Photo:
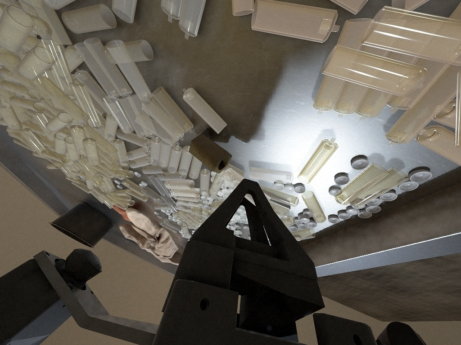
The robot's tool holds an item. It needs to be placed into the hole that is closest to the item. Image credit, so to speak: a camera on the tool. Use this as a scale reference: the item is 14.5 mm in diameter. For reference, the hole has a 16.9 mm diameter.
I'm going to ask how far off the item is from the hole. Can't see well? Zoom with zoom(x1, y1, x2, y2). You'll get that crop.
zoom(180, 120, 280, 220)
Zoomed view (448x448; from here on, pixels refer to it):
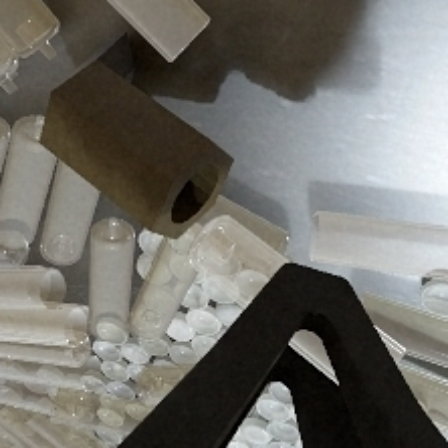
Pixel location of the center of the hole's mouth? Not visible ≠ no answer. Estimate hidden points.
[195, 194]
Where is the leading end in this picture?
[191, 226]
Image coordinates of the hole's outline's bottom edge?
[173, 223]
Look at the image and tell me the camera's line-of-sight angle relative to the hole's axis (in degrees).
67.1
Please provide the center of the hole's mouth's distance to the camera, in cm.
15.2 cm
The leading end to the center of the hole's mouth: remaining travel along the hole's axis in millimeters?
4.9 mm
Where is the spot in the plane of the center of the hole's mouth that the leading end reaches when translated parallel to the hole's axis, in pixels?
[176, 214]
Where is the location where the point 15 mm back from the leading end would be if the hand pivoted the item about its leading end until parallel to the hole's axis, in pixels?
[241, 264]
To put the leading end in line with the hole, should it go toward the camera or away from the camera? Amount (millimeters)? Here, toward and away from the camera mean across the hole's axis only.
2.1 mm away
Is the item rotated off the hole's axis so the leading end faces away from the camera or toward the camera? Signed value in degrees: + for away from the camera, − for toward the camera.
-0.3
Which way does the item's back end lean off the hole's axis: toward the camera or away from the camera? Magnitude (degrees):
0.3° away
